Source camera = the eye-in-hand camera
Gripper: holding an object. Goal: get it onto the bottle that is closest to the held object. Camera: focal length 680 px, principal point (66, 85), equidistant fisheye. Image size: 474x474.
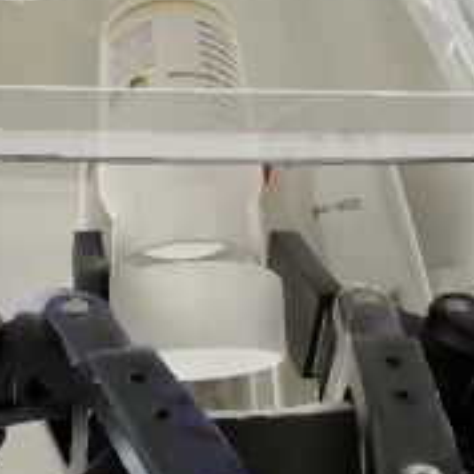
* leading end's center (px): (188, 290)
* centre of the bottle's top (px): (187, 278)
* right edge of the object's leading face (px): (281, 283)
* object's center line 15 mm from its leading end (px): (191, 351)
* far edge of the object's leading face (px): (190, 313)
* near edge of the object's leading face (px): (187, 261)
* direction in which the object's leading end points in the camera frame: [0.03, -0.83, 0.55]
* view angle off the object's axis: 73.8°
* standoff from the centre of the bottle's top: 5.5 mm
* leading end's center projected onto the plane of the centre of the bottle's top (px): (187, 269)

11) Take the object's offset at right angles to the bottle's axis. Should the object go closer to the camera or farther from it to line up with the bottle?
Farther

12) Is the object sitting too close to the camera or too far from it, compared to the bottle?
Too close

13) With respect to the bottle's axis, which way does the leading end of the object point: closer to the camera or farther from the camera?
closer

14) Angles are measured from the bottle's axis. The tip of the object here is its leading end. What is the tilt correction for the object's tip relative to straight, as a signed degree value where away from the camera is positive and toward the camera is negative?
+9.5°
